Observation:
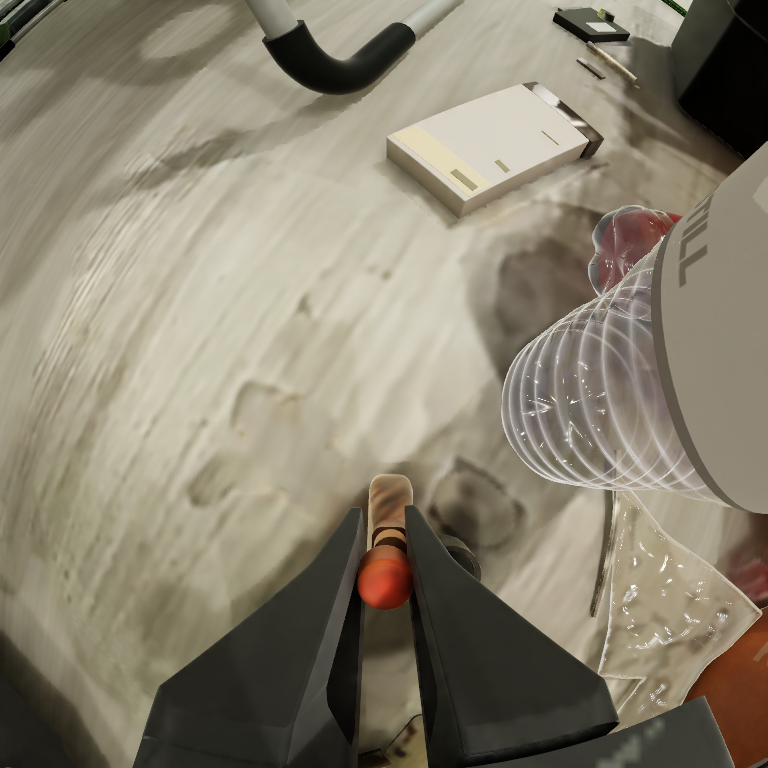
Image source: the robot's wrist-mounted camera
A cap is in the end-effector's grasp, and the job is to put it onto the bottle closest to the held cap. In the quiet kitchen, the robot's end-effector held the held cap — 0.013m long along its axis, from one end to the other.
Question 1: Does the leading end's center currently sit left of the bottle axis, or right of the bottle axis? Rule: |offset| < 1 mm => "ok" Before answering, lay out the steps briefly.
Leading end at x=385, y=568, bottle at x=391, y=553
Gap along the axis ≈ 6.8 mm
Pushed straight on, it lands at x=385, y=560
Its miss has a component of 5.9 px left
Scale that way ≈ 3.91 px/mm
Offset = 5.9 / 3.91 = 1.5 mm
Answer: Left

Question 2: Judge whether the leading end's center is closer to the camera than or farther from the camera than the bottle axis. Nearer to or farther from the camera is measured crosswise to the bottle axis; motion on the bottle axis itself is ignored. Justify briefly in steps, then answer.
Leading end at x=385, y=568, bottle at x=391, y=553
Gap along the axis ≈ 6.8 mm
Pushed straight on, it lands at x=385, y=560
Its miss has a component of 7.0 px farther from the camera
Scale that way ≈ 3.64 px/mm
Offset = 7.0 / 3.64 = 1.9 mm
Answer: Farther

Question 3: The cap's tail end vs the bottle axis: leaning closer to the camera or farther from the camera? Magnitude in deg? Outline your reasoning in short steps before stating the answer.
If it were straight, the cap would be seen about 18° from end-on
It's seen about 17° from end-on
Its tail end leans 18 - 17 = 1° closer to the camera, so its leading end points farther from the camera
Answer: 1° closer

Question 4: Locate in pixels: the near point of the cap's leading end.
x=384, y=543

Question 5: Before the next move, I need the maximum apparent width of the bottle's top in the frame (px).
36

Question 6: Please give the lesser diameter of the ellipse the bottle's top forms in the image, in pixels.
34

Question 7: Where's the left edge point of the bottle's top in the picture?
x=372, y=553

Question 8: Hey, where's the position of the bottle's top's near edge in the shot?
x=390, y=536

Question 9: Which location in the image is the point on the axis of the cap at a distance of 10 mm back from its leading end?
x=385, y=581

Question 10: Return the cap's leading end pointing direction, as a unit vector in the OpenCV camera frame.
[0.00, 0.16, 0.99]

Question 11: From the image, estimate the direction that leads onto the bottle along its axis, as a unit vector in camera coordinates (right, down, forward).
[0.01, 0.16, 0.99]

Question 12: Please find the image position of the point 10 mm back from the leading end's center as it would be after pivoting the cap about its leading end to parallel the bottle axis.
x=384, y=581
